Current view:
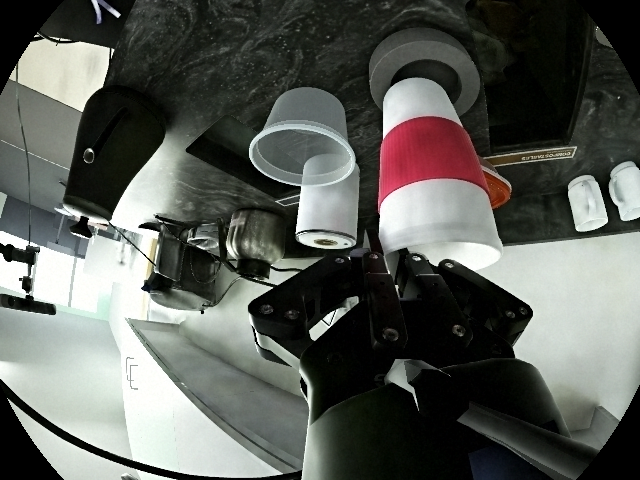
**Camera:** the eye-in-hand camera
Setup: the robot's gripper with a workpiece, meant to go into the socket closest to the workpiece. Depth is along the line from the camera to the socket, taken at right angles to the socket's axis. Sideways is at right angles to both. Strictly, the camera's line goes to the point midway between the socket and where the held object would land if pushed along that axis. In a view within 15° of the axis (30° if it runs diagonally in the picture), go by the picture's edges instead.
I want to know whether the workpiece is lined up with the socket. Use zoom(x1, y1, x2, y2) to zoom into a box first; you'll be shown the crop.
zoom(210, 10, 570, 370)
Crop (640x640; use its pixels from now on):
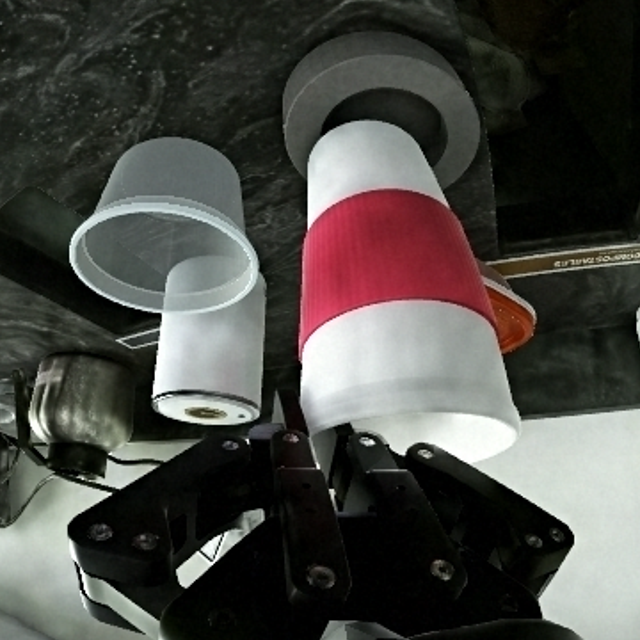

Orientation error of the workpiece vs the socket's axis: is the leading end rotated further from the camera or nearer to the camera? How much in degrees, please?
further, 4°

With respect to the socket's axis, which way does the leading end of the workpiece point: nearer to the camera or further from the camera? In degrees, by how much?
further, 4°

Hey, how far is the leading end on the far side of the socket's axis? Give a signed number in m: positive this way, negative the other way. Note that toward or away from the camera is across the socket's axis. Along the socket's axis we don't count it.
0.0147

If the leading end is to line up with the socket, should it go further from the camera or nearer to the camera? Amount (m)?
nearer, 0.0147 m

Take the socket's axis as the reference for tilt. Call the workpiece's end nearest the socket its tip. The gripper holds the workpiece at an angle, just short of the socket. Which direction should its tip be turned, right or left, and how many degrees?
Right, 2 degrees

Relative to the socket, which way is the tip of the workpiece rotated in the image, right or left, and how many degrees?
Left, 2 degrees
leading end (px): x=366, y=167
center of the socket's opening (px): x=385, y=140
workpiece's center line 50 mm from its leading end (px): x=380, y=229
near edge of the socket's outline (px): x=371, y=88
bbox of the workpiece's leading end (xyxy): [308, 119, 423, 208]
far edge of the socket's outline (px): x=394, y=184
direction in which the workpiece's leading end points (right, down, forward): [0.10, -0.94, 0.33]
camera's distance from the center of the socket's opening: 25.4 cm
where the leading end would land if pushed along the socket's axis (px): x=365, y=163
